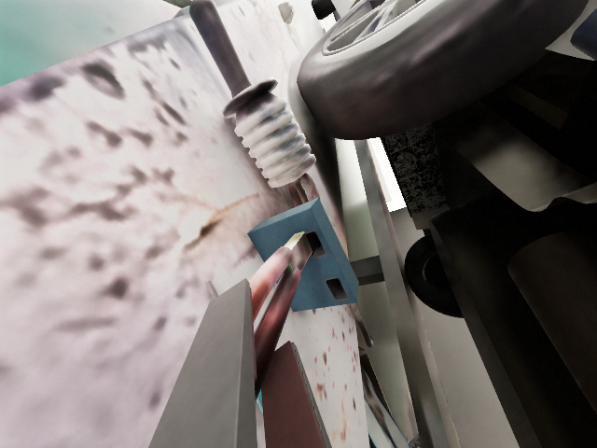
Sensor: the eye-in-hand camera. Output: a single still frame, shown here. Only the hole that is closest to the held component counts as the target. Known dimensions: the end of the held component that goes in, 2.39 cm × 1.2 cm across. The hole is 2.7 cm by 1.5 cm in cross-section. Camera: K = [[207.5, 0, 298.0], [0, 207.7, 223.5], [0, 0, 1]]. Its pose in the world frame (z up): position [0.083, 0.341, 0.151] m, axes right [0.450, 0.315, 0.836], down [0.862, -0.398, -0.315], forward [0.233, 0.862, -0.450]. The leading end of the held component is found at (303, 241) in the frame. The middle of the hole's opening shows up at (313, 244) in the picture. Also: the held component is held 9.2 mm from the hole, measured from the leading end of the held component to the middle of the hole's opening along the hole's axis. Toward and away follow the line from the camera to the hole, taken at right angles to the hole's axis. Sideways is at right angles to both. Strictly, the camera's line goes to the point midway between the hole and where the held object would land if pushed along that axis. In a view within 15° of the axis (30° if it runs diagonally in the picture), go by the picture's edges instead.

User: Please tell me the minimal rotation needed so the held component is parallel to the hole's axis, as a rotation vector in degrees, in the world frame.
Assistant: [4, 0, 0]
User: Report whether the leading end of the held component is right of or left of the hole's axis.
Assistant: left
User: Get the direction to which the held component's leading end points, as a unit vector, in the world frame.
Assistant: [0.00, 1.00, -0.07]
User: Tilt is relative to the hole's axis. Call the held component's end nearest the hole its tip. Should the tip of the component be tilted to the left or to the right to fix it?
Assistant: The tip should be tilted to the right.
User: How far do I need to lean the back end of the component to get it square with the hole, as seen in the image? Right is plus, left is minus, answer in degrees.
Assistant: -2°
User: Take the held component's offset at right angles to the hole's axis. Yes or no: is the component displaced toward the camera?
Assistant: Yes
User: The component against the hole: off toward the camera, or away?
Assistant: toward the camera
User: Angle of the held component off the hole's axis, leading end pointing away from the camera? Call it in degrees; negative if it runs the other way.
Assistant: +3
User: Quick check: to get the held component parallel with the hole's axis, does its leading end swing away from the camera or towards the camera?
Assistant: towards
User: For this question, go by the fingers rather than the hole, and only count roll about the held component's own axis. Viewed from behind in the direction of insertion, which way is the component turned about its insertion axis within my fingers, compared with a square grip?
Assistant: Clockwise
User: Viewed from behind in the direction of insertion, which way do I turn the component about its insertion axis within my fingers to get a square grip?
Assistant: Anticlockwise
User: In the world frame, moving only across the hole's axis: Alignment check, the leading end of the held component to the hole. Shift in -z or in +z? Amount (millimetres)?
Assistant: 4.2 mm +z
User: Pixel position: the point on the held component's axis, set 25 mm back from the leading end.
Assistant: (296, 254)
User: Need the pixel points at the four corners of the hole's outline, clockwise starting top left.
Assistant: (301, 235), (314, 231), (326, 254), (313, 257)
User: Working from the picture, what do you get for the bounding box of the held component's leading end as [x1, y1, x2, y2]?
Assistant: [294, 231, 311, 251]
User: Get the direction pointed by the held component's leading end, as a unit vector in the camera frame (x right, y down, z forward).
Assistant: [0.26, -0.37, 0.89]
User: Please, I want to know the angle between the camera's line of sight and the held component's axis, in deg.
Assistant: 30
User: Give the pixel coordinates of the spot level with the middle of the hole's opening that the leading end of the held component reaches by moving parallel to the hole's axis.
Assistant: (305, 237)
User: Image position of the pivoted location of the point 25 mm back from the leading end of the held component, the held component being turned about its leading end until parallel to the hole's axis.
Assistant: (294, 255)
